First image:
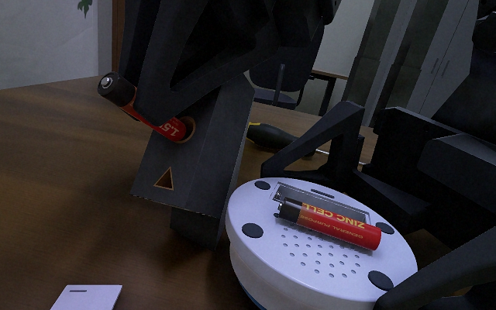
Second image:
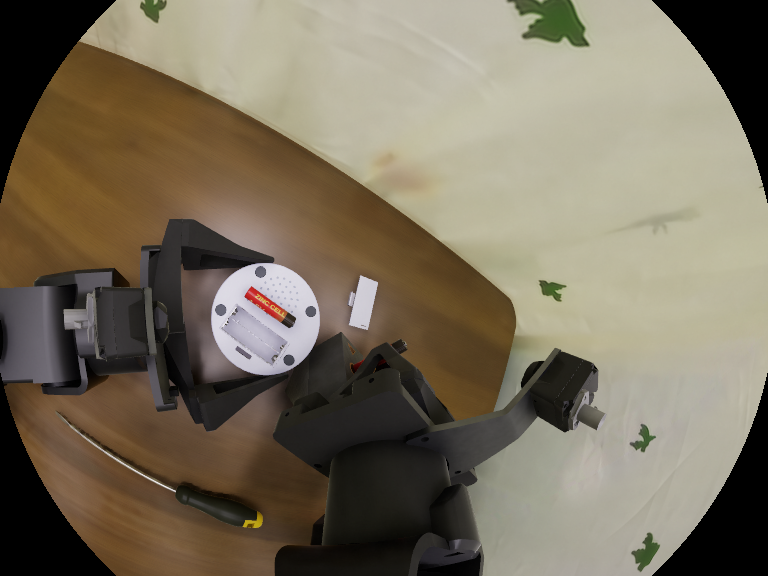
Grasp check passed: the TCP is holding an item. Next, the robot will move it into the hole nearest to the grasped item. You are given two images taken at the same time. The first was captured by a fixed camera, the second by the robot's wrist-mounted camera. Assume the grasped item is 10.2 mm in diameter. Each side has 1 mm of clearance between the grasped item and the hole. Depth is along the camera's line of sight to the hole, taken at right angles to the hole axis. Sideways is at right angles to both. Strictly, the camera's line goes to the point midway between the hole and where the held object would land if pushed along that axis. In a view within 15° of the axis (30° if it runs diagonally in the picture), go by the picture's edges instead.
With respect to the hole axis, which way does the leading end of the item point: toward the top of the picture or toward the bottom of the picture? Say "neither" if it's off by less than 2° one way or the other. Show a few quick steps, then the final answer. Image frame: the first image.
Leading end at [177, 132]
30 mm back along its center line: [133, 101]
If it were straight, that would be at [133, 102]
The difference has a component of 0.8 px toward the top of the picture
At about 2.5 px/mm, that's 0.8 / 2.5 = 0.3 mm
Its tail end leans asin(0.3 / 30) = 1° that way, so its leading end points toward the bottom of the picture
=> neither
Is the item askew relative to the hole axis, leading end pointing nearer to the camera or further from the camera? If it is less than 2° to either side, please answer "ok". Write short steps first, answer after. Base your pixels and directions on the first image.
If it were straight, the item would be seen about 44° from end-on
It's seen about 44° from end-on
Its tail end leans 44 - 44 = 0°
=> ok
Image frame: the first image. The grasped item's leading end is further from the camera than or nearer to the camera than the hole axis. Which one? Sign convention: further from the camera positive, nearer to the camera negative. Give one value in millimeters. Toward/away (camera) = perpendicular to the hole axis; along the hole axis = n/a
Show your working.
The first image: leading end at [177, 132], hole at [182, 129]
The second image: leading end at [356, 370], hole at [355, 371]
Let g be the gap along the axis, d the offset away from the first image's camera, and s the offset downward in the first image
s ≈ 2.5 mm
In the first image it looks 1.1 mm out along the axis: 0.69 g + 0.72 d - 0.01 s = 1.1
In the second image it looks 0.3 mm across the axis (down is positive): 0.95 d - 0.32 s = 0.3
Solving: g = 0.4 mm, d = 1.2 mm
=> 1.2
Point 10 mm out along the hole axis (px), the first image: [170, 120]
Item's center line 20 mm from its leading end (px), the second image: [378, 358]
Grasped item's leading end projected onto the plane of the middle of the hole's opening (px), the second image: [356, 370]
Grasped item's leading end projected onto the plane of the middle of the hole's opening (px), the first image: [178, 132]
